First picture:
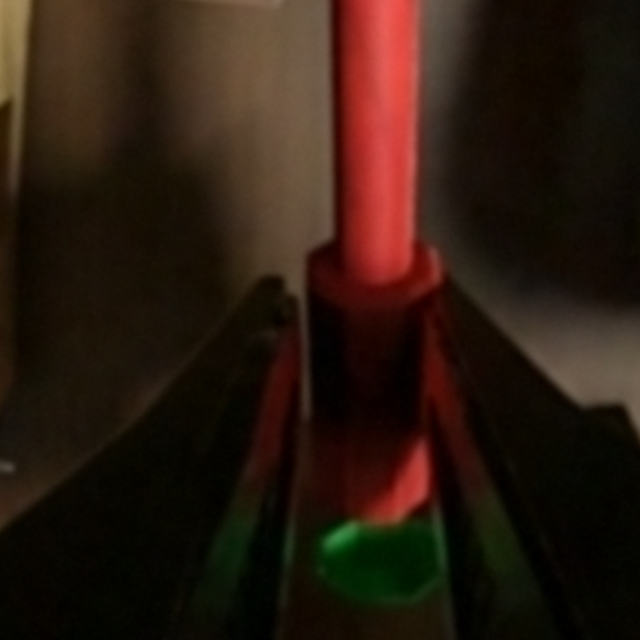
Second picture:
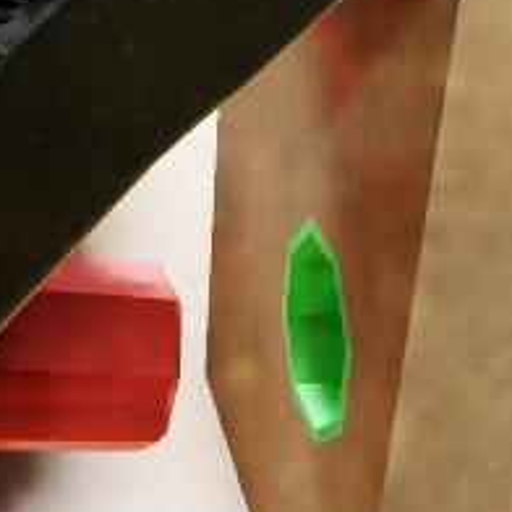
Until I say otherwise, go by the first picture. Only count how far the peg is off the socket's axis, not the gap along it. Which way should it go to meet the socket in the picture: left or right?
Right

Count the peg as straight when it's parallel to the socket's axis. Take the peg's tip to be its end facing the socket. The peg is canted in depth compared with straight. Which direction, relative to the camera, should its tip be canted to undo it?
Toward the camera

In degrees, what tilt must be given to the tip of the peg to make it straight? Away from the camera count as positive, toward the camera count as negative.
-10°

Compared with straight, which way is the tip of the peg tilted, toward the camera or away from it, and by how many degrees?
Away from the camera, 10°
